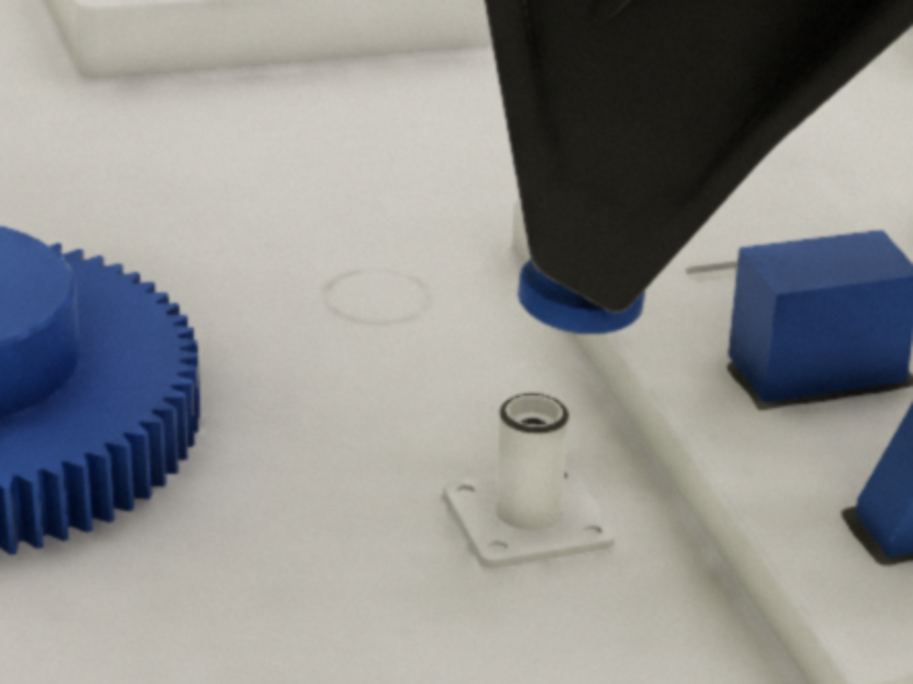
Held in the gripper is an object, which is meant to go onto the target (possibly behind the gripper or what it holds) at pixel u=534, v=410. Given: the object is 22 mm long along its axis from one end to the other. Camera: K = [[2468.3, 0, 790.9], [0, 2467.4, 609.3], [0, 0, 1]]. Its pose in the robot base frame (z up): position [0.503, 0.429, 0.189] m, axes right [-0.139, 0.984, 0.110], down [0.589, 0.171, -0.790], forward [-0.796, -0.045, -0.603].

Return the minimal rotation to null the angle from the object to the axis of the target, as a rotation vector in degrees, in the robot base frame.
[3, 2, 0]
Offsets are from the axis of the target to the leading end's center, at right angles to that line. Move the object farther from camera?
Yes
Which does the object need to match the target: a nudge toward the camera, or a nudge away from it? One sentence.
It needs a nudge away from the camera.
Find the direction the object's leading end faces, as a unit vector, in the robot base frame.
[0.03, -0.05, -1.00]
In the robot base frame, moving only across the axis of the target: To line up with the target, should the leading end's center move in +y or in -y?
-y
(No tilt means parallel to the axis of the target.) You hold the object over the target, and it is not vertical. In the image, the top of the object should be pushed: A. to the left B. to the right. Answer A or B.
A
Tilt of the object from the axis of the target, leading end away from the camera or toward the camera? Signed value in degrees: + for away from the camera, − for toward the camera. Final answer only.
-1.3
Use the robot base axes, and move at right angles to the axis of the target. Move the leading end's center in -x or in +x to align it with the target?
-x
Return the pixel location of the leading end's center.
(579, 303)
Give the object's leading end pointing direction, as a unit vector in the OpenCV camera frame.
[-0.16, 0.80, 0.58]
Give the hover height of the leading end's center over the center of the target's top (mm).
18.6 mm
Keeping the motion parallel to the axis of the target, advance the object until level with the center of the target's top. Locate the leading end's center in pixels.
(570, 437)
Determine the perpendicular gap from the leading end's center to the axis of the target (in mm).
7.0 mm
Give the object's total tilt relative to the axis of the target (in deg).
3.2 deg
